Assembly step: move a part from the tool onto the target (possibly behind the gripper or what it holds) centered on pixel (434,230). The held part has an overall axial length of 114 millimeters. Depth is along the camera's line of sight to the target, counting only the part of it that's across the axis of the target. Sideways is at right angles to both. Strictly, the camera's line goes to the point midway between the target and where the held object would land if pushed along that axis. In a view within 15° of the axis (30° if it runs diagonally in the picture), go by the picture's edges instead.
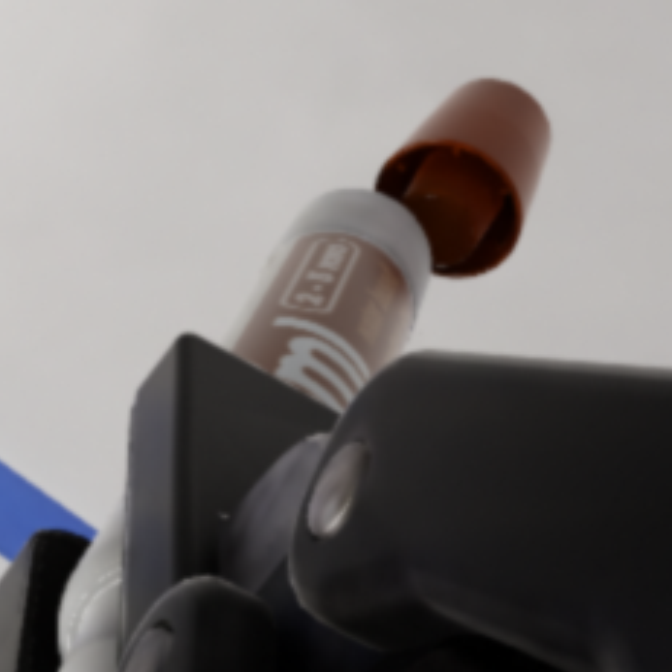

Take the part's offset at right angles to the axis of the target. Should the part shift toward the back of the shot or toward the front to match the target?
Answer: Toward the front
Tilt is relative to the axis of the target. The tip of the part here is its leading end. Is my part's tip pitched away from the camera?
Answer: Yes.
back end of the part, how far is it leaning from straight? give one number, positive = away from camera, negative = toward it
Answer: -14°
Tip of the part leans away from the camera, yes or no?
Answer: Yes
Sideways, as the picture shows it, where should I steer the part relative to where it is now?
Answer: Further right
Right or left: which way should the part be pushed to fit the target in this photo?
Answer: It should be pushed to the right.
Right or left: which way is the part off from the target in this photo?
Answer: It's off to the left.
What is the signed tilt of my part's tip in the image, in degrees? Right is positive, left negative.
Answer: -3°
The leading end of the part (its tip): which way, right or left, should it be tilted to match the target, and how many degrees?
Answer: Right, 3°
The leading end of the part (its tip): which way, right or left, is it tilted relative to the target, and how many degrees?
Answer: Left, 3°
